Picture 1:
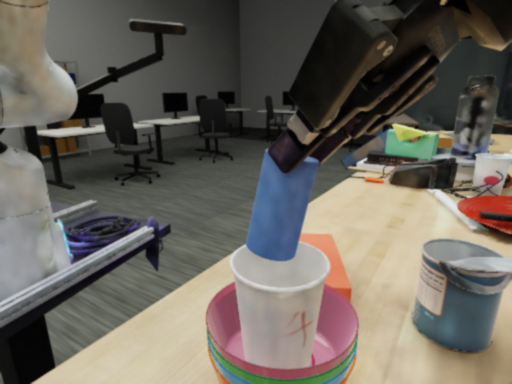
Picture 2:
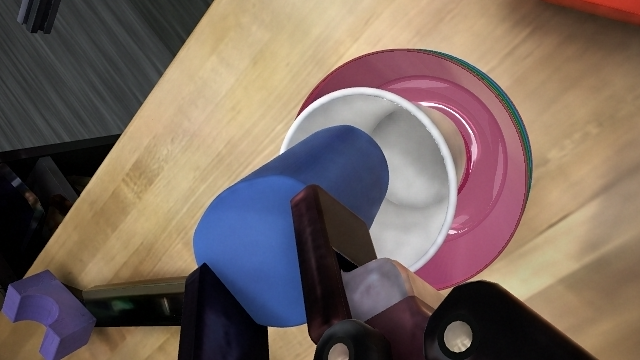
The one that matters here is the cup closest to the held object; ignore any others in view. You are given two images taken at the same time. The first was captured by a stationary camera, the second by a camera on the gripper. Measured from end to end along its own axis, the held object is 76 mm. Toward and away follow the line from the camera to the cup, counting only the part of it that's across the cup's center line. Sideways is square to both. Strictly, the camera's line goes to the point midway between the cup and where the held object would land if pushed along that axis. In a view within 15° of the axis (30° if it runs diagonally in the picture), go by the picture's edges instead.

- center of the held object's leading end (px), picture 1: [270, 248]
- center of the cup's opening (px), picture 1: [279, 260]
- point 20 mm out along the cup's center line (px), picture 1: [279, 236]
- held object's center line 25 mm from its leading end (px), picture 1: [277, 219]
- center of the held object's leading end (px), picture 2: [338, 174]
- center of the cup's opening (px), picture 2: [356, 190]
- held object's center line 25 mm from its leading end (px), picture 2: [323, 192]
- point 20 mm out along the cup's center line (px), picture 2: [336, 202]
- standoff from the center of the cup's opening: 7 mm
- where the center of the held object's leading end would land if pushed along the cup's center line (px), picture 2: [345, 171]
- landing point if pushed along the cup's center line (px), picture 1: [270, 256]
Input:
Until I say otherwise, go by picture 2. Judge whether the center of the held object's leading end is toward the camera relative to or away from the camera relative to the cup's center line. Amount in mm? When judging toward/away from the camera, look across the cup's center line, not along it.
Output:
1 mm away
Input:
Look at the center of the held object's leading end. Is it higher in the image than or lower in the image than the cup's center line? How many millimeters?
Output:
9 mm higher
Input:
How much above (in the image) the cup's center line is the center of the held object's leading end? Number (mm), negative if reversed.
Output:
+9
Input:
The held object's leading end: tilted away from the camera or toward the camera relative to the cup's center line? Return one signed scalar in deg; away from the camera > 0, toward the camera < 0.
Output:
+9
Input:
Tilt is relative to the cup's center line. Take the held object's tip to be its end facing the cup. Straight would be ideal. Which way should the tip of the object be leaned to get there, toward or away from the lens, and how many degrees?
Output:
Toward the lens, 9°
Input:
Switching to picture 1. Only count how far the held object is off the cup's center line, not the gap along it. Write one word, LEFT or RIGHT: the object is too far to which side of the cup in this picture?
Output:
LEFT
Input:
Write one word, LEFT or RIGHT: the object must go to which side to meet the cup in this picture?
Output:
RIGHT
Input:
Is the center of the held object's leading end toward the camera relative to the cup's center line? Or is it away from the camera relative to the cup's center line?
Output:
away
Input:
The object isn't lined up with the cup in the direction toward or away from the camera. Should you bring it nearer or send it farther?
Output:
Nearer
